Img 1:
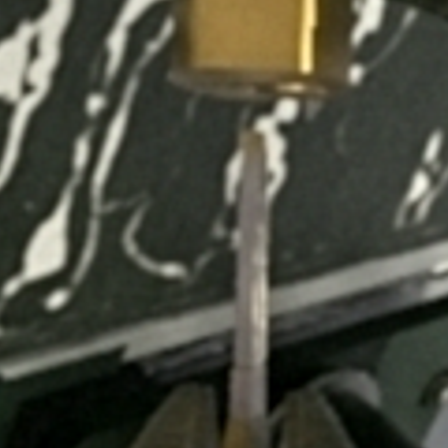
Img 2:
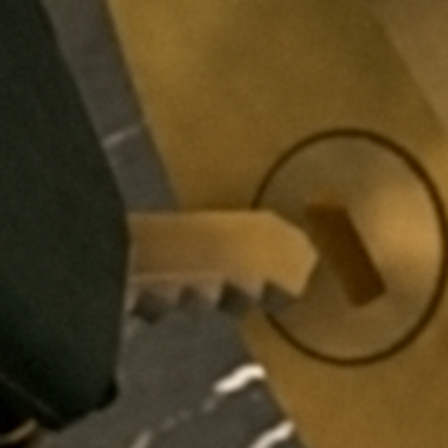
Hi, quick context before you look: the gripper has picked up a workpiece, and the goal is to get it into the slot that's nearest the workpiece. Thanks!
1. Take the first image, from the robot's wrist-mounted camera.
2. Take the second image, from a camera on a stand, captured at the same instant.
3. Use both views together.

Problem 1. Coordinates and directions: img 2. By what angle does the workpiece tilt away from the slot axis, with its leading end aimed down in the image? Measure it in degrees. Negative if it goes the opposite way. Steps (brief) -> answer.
Leading end at (297, 252)
10 mm back along its center line: (184, 258)
If it were straight, that would be at (187, 267)
The difference has a component of 9.4 px up in the image
At about 21.45 px/mm, that's 9.4 / 21.45 = 0.4 mm
Its tail end leans asin(0.4 / 10) = 2° that way, so its leading end points down in the image
Answer: 2
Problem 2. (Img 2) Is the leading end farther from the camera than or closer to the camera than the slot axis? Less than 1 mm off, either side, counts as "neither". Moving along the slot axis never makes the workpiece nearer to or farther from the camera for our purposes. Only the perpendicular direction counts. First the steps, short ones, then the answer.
Img 2: leading end at (297, 252), slot at (344, 248)
Img 1: leading end at (255, 130), slot at (262, 90)
Let g be the gap along the axis, d the offset away from img 2's camera, and s the offset downward in img 2
s ≈ -0.1 mm
In img 2 it looks 2.3 mm out along the axis: 0.51 g + 0.86 d = 2.3
In img 1 it looks 3.5 mm out along the axis: 1.0 g - 0.02 d + 0.04 s = 3.5
Solving: g = 3.5 mm, d = 0.6 mm
Answer: neither
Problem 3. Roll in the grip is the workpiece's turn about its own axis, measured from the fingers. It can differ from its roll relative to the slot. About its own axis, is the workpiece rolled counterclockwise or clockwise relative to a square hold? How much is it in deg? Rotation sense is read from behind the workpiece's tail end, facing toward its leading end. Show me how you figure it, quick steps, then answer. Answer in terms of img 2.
Across its leading end, its midline runs from (278, 224) to (316, 279)
Square in the fingers, that would run from (283, 221) to (312, 283)
So it's rolled about 10° counterclockwise
Answer: counterclockwise, 10°
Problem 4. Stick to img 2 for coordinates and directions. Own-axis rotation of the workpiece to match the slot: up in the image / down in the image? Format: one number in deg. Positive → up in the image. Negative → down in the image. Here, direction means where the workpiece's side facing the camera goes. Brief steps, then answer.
Across its leading end, its midline runs from (278, 224) to (316, 279)
Matched to the slot, that would run from (282, 221) to (313, 282)
So it's rolled about 8° up in the image
Answer: -8
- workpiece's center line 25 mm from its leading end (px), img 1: (246, 413)
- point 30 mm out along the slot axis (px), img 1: (248, 427)
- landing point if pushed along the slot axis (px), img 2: (334, 247)
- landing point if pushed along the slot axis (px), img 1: (256, 89)
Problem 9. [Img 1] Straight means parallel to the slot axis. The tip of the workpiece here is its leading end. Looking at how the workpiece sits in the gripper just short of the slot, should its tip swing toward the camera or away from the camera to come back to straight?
Its tip should swing 2° toward the camera.
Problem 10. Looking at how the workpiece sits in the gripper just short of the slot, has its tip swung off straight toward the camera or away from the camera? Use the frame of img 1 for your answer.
Its tip has swung 2° away from the camera.
